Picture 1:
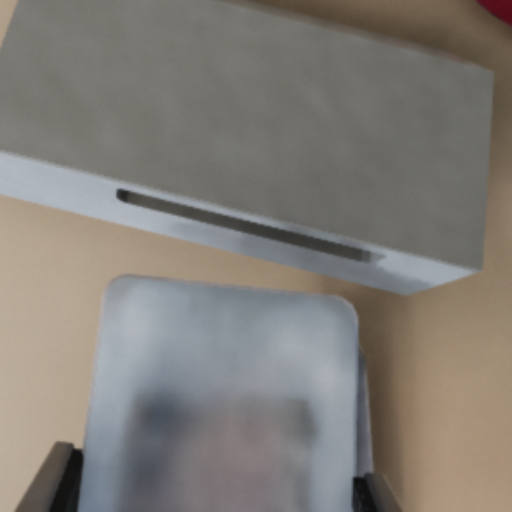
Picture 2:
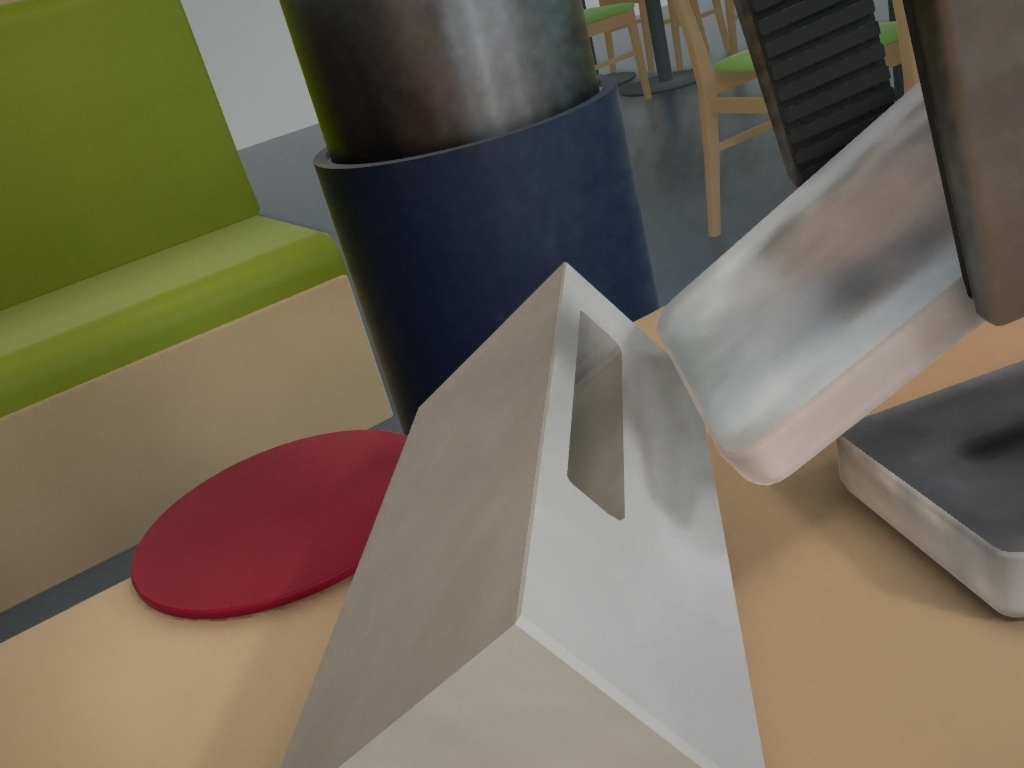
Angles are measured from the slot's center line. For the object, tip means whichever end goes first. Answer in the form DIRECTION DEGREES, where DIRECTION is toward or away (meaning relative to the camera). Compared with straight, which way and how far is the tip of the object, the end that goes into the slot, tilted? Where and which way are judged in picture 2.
toward 8
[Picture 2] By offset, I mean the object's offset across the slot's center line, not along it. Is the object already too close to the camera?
No
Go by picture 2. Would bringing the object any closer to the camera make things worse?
No
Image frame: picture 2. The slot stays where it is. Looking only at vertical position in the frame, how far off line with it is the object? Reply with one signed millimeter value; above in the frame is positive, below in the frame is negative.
-11 mm
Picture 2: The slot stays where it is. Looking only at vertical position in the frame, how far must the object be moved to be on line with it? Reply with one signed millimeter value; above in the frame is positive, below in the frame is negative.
+11 mm
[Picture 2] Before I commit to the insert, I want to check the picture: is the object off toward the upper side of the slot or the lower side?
It's off toward the lower side in the picture.
